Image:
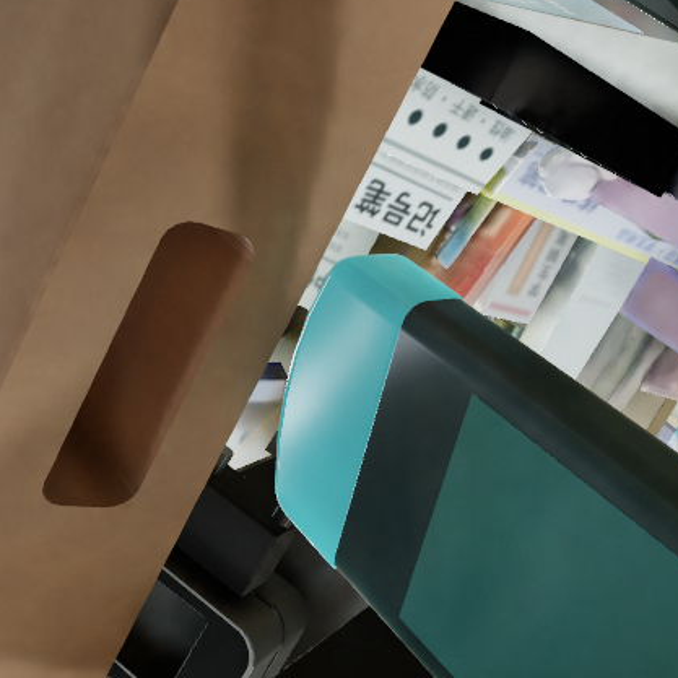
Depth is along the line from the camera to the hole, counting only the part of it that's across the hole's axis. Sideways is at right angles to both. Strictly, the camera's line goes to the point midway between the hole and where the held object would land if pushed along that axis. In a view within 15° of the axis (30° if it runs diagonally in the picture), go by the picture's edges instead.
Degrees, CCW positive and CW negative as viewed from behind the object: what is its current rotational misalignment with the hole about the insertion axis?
16.4°
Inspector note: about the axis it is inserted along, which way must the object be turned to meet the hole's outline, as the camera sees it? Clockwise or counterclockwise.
clockwise
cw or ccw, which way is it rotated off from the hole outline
ccw
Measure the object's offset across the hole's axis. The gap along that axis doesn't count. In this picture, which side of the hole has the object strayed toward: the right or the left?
It has strayed toward the right.
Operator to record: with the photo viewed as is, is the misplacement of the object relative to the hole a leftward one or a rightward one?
Rightward
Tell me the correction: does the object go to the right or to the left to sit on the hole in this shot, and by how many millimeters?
To the left, 13 millimeters
